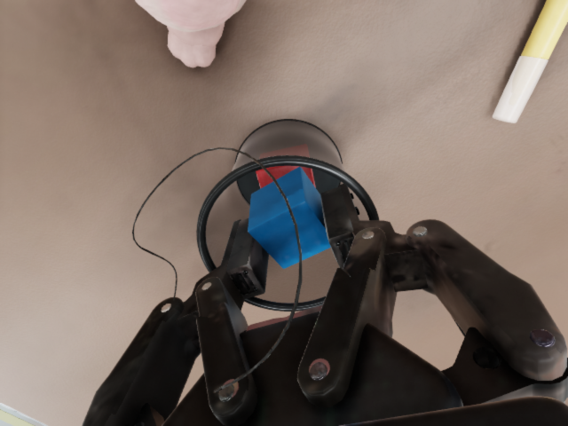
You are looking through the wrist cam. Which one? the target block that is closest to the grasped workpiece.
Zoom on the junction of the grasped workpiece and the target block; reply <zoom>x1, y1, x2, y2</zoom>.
<zoom>230, 120, 370, 260</zoom>
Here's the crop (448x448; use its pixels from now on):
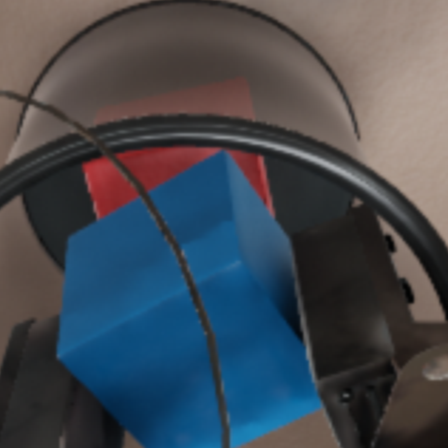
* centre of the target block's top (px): [185, 224]
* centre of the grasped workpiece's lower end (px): [193, 256]
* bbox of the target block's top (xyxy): [80, 127, 285, 313]
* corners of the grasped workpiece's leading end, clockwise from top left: [64, 235], [224, 144], [316, 276], [166, 353]
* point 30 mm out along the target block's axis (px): [184, 296]
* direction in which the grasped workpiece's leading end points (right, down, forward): [-0.03, -0.61, 0.79]
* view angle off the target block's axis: 25.1°
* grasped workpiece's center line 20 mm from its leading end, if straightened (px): [192, 309]
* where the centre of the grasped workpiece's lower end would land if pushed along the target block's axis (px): [193, 223]
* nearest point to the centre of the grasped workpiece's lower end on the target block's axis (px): [184, 258]
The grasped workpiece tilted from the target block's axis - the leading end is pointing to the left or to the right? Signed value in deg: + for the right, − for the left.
-2.9
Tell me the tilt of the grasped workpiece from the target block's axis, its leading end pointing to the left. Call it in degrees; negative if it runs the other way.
2.9
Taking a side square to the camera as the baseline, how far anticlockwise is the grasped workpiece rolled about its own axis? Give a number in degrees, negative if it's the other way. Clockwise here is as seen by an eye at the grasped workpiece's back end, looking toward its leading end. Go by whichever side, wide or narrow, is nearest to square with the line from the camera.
28.2
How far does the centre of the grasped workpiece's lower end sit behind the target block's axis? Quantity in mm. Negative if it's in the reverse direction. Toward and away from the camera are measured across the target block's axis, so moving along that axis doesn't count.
0
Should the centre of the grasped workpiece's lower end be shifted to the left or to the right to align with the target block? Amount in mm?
2 mm left
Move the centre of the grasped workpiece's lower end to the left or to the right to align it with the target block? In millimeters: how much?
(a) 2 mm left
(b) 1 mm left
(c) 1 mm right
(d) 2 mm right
a
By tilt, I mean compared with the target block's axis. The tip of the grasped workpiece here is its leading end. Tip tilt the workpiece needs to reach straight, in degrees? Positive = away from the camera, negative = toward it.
+8.2°
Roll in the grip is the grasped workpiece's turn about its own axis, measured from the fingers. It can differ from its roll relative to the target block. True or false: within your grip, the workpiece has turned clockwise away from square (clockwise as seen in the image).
False
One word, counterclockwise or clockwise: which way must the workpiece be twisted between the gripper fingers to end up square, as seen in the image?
clockwise
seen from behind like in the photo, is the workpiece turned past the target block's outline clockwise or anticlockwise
anticlockwise
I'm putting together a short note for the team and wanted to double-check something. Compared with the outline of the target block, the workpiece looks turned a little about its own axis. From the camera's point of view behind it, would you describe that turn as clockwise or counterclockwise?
Counterclockwise
